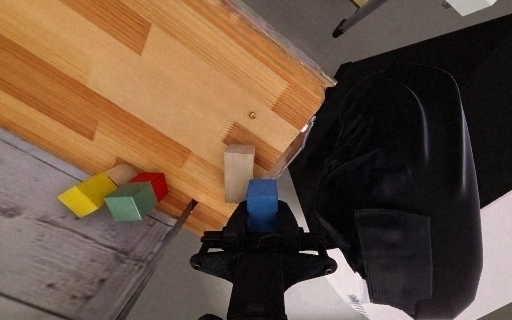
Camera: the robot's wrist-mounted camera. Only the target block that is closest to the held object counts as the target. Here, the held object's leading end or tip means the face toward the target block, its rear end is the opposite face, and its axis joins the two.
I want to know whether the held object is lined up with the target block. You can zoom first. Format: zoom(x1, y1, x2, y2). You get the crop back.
zoom(200, 120, 340, 260)
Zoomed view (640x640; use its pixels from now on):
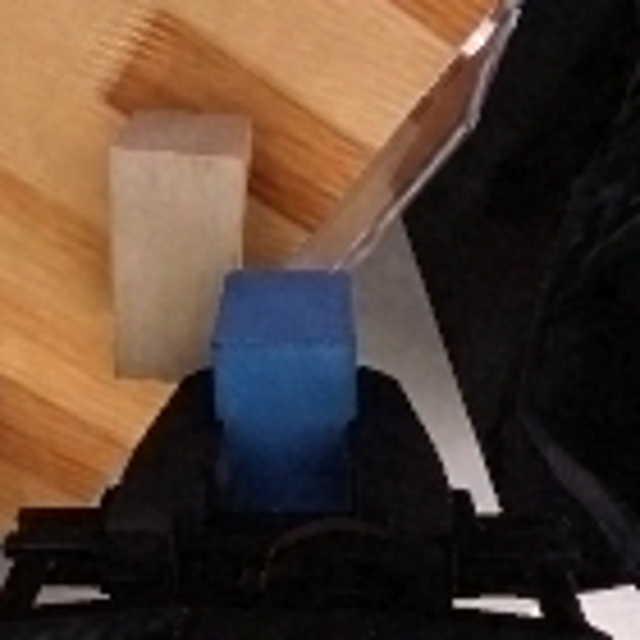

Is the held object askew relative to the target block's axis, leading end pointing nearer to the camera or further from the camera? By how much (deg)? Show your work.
If it were straight, the held object would be seen about 37° from end-on
It's seen about 37° from end-on
Its rear end leans 37 - 37 = 0°
Answer: 0°

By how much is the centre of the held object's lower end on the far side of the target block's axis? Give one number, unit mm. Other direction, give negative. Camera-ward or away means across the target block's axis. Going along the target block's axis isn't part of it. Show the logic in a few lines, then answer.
Leading end at [292, 379], target block at [173, 276]
Gap along the axis ≈ 0.8 mm
Pushed straight on, it lands at [292, 377]
Its miss has a component of 81.8 px further from the camera
Scale that way ≈ 3.56 px/mm
Offset = 81.8 / 3.56 = 23.0 mm
Answer: 23.0

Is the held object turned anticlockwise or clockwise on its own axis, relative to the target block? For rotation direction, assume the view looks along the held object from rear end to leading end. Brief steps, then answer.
Across its leading end, its midline runs from [234, 379] to [352, 380]
Matched to the target block, that would run from [234, 374] to [351, 385]
So it's rolled about 6° anticlockwise
Answer: anticlockwise
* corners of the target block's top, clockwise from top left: [108, 147], [244, 157], [231, 390], [112, 380]
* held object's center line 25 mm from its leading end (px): [289, 452]
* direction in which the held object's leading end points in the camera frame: [0.07, -0.38, 0.92]
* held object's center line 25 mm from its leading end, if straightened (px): [290, 453]
